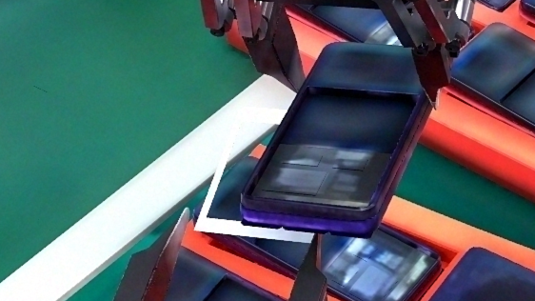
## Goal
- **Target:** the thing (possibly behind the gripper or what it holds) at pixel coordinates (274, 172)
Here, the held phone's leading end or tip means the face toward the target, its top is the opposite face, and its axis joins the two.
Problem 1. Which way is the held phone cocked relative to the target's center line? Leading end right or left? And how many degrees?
Left, 3.9 deg

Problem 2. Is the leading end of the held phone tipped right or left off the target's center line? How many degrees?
Left, 3.9 deg

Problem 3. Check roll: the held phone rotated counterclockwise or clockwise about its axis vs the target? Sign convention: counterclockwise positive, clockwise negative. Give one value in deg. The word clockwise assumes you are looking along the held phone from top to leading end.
-1.2
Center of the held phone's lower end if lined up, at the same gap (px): (269, 144)
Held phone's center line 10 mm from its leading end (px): (348, 123)
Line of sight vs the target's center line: 45.4 deg
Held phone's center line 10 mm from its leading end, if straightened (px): (346, 127)
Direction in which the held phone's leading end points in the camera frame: [0.13, 0.82, 0.55]
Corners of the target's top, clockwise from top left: (240, 106), (353, 115), (312, 243), (192, 230)

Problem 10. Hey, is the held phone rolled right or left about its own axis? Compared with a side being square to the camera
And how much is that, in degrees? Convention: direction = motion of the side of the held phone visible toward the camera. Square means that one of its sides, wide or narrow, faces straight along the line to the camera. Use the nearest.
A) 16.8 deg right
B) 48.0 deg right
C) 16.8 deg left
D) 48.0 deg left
C
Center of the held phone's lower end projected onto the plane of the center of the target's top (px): (352, 173)

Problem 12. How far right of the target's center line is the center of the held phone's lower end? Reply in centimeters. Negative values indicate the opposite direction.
+3.13

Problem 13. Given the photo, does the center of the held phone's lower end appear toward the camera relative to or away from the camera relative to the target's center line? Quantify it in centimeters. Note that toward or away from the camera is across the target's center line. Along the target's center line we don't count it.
Toward, 0.76 cm

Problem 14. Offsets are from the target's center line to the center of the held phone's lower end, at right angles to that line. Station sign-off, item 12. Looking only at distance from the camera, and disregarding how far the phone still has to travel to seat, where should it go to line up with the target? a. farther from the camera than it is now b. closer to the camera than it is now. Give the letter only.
a

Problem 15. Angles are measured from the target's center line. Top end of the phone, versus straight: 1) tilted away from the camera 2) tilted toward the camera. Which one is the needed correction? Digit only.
2

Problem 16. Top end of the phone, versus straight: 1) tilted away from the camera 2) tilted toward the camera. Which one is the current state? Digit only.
1
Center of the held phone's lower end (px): (349, 145)
